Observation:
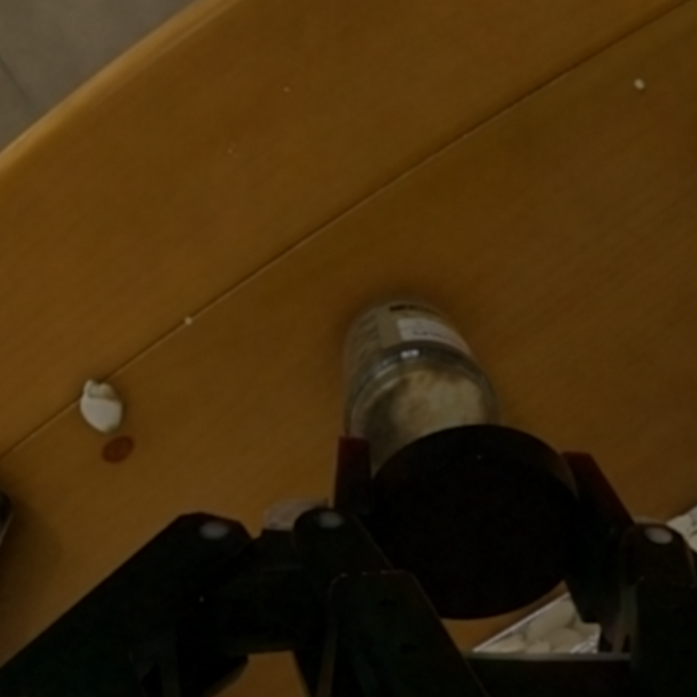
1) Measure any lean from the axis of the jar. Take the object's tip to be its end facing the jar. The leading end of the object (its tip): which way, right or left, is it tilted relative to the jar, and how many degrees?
Right, 7.2°

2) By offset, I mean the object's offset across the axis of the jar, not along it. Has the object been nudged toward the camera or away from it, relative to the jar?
Away from it

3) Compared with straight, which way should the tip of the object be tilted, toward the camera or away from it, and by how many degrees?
Away from the camera, 13.3°

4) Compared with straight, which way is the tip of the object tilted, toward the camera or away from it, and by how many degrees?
Toward the camera, 13.3°

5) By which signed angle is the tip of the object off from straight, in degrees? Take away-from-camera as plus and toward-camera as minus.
-13.3°

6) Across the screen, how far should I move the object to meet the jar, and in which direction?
4 mm to the left

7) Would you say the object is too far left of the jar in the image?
No
